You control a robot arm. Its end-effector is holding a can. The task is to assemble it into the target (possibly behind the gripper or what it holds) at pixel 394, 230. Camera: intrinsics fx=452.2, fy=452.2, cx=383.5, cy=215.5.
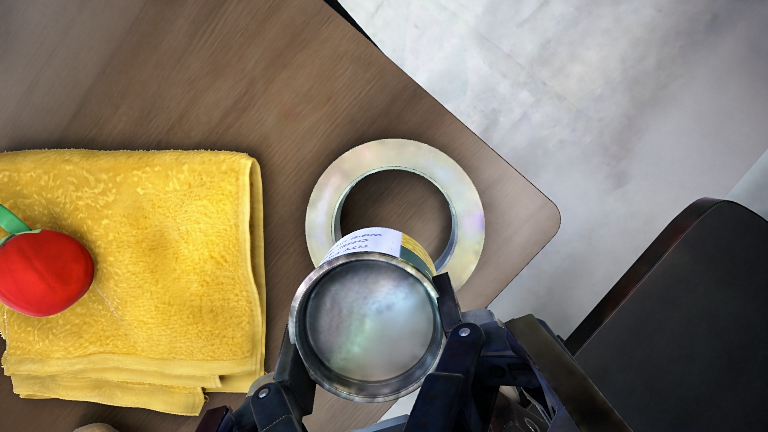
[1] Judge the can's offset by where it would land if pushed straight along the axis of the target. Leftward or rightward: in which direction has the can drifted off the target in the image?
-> Leftward
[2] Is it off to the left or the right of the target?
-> left
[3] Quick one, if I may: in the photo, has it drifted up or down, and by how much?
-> Down, 21 mm
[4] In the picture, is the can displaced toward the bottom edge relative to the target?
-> Yes
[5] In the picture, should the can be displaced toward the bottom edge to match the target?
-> No
